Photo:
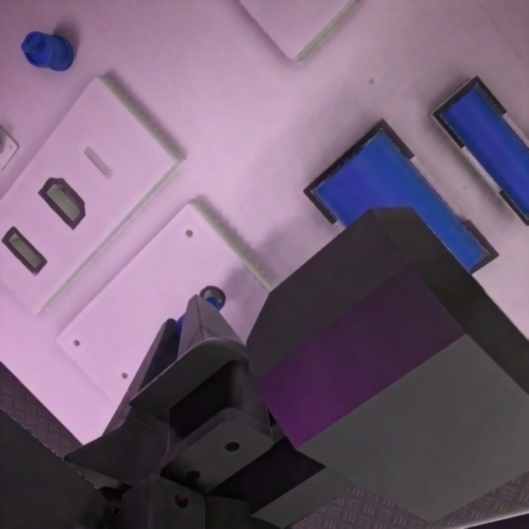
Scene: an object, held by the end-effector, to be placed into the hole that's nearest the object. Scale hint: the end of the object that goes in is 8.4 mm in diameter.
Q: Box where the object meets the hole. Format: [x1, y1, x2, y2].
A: [180, 260, 280, 360]
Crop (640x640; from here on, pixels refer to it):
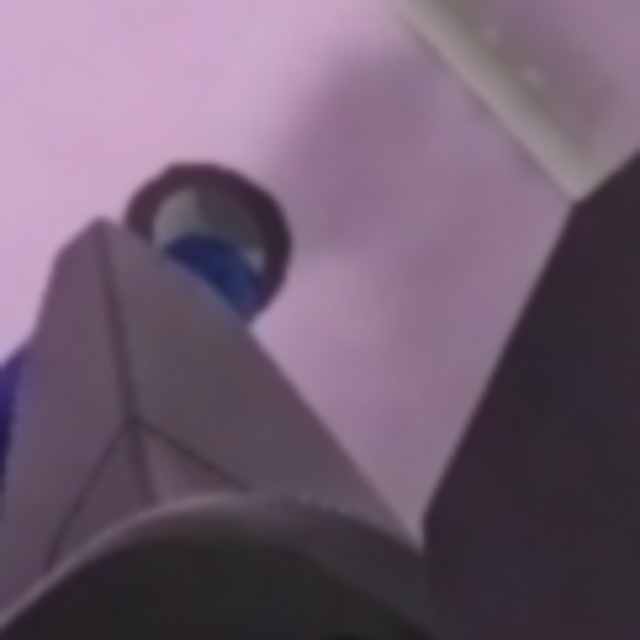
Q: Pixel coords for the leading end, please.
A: (204, 287)
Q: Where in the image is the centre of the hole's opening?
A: (206, 244)
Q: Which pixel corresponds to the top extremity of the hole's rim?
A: (204, 187)
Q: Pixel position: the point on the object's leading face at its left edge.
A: (147, 283)
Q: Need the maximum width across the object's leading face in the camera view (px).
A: 120
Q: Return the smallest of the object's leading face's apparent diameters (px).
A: 105
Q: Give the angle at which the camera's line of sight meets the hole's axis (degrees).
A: 29
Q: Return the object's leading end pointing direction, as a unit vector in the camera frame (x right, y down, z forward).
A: [0.21, -0.27, 0.94]
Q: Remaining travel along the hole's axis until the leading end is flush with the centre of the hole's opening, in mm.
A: 8.5 mm
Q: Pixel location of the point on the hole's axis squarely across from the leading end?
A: (165, 289)
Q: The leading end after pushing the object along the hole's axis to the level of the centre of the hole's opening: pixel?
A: (243, 243)
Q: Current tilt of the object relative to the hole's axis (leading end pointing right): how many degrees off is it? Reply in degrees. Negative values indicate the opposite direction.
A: -1
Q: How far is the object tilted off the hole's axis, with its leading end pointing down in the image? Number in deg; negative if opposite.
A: 1
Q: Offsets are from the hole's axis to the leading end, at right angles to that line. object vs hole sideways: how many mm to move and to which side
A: 2.9 mm, left
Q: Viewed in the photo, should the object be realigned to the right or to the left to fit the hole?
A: Left
